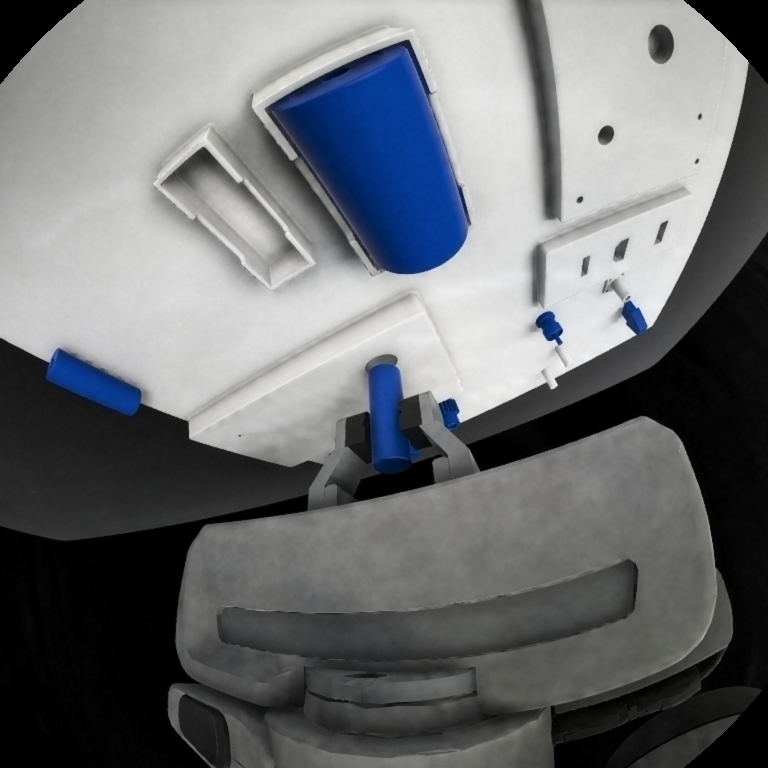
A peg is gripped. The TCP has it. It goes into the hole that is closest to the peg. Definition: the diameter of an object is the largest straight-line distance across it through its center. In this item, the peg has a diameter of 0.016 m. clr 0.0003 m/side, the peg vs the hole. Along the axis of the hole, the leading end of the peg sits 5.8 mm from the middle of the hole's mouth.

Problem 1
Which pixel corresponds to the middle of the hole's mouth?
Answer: (381, 364)
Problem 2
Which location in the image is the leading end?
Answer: (384, 374)
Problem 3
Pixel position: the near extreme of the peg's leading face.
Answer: (380, 363)
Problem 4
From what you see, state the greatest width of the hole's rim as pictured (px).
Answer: 34
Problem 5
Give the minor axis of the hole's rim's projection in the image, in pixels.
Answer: 17
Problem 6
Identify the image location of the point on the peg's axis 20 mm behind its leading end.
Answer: (387, 407)
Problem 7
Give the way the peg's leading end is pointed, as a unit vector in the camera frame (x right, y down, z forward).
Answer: [-0.07, -0.78, 0.63]
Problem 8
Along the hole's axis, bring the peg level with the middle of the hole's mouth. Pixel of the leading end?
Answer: (380, 364)
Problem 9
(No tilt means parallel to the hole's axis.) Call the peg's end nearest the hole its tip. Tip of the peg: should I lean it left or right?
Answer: Left.
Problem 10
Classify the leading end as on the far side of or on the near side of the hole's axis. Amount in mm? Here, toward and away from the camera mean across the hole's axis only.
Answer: 0.4 mm to the near side
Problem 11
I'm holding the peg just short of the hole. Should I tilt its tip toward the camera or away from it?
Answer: Toward the camera.
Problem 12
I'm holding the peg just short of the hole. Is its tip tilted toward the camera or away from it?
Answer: Away from the camera.
